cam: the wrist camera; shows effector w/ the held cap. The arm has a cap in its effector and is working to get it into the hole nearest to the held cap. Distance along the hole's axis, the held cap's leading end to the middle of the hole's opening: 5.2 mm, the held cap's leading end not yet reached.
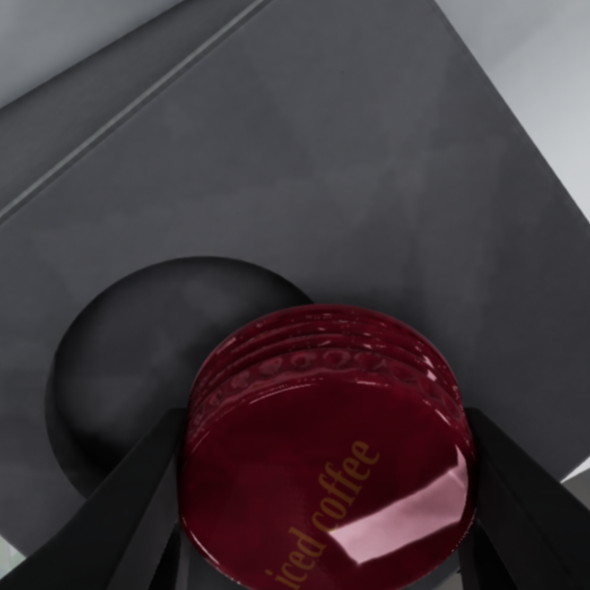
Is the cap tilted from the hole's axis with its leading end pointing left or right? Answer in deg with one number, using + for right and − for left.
14
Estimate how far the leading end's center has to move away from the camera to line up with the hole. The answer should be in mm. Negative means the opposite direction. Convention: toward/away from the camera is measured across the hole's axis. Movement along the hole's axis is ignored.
-5.1
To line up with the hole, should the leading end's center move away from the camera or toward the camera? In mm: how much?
Toward, 5.1 mm
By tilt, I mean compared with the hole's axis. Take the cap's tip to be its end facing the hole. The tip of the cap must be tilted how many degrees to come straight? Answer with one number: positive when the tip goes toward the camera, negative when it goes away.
-11°
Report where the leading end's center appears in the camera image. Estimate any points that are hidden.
(324, 411)
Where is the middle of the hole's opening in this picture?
(201, 401)
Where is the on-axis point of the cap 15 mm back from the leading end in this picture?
(327, 492)
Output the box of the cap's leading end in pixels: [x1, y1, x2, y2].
[190, 298, 457, 509]
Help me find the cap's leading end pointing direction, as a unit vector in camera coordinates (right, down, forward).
[-0.01, -0.42, 0.91]
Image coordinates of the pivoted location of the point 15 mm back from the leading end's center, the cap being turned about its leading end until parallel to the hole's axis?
(350, 466)
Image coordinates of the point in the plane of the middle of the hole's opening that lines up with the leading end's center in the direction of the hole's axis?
(317, 396)
